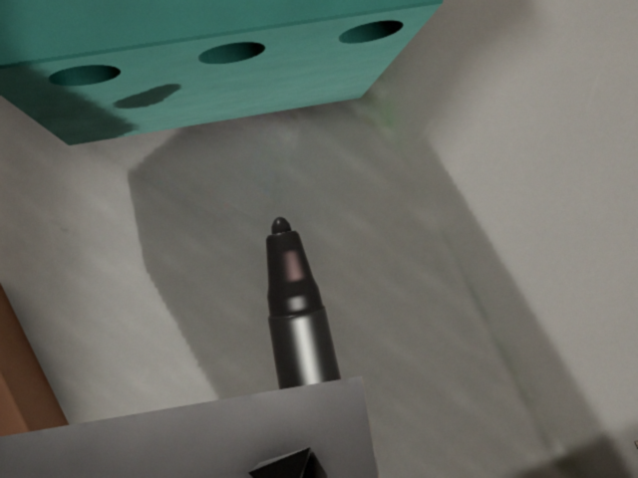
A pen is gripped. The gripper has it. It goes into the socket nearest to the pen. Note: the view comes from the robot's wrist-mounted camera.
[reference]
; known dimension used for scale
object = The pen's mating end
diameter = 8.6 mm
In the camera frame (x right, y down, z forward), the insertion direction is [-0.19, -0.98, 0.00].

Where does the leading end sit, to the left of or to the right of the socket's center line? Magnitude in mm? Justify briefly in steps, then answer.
Leading end at (278, 216), socket at (231, 53)
Gap along the axis ≈ 30.7 mm
Pushed straight in, it lands at (246, 51)
Its miss has a component of 15.3 px to the right
Scale that way ≈ 5.53 px/mm
Offset = 15.3 / 5.53 = 2.8 mm
=> Right, 2.8 mm

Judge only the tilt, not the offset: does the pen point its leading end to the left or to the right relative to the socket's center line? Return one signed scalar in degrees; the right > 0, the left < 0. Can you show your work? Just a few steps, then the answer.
Leading end at (278, 216)
30 mm back along its center line: (309, 378)
If it were straight, that would be at (310, 379)
The difference has a component of 0.9 px to the left
At about 5.5 px/mm, that's 0.9 / 5.5 = 0.2 mm
Its tail end leans asin(0.2 / 30) = 0° that way
=> 0

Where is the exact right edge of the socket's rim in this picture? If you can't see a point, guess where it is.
(265, 47)

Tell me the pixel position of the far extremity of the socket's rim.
(233, 62)

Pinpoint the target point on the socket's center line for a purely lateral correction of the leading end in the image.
(263, 219)
